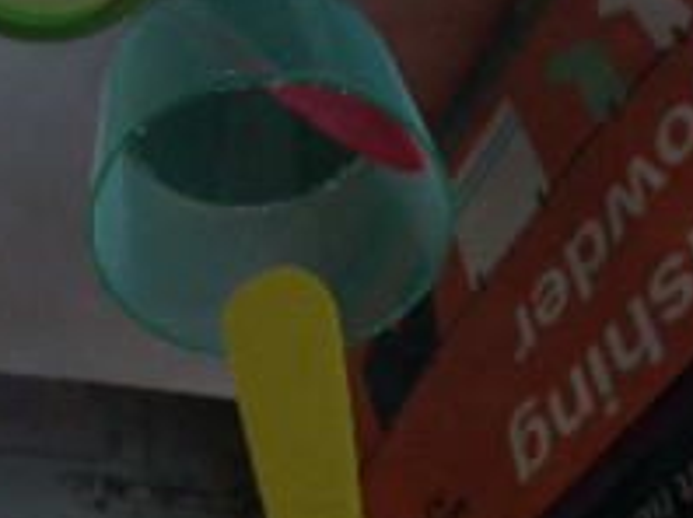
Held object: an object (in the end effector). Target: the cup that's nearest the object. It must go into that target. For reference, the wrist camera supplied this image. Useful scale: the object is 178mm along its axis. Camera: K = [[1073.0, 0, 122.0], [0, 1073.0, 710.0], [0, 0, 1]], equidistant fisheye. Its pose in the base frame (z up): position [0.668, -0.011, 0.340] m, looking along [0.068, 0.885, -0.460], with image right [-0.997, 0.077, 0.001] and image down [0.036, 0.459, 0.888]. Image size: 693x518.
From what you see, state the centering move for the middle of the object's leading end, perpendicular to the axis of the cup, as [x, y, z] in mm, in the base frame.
[0.1, 0.1, 0.0]
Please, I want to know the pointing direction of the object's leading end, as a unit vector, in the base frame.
[0.01, -0.06, -1.00]
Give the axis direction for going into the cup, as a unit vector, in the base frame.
[0.00, 0.00, -1.00]
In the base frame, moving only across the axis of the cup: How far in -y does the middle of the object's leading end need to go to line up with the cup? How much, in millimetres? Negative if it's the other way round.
-0.1
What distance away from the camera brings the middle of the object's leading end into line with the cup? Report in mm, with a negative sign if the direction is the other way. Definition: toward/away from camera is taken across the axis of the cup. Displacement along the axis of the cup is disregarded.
+0.1
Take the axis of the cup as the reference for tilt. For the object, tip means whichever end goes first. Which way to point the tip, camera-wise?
Away from the camera.
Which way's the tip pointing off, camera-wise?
Toward the camera.
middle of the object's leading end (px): (278, 269)
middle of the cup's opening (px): (272, 232)
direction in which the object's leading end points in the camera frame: [-0.02, -0.91, 0.41]
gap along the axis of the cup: 14.3 mm
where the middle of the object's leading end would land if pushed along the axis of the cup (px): (272, 231)
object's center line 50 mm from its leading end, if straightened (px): (302, 429)
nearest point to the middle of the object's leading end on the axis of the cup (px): (278, 269)
